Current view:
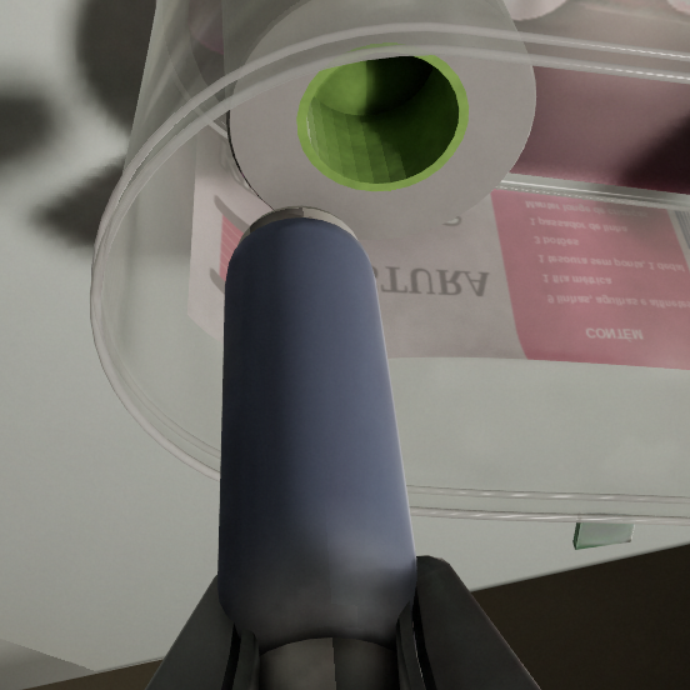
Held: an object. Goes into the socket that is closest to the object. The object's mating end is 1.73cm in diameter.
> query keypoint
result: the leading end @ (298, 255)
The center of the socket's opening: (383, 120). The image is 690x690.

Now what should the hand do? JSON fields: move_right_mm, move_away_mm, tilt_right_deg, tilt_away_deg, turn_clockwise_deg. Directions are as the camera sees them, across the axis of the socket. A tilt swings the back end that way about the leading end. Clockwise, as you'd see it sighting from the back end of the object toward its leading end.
{"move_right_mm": 13.2, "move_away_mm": -1.8, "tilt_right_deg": 0, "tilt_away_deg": 3, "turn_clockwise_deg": 0}
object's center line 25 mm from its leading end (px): (312, 408)
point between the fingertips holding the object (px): (324, 629)
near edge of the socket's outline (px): (373, 53)
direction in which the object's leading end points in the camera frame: [-0.08, -0.56, 0.82]
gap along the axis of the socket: 2.19 cm
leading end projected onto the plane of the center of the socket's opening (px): (286, 149)
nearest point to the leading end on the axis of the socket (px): (408, 223)
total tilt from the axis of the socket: 3°
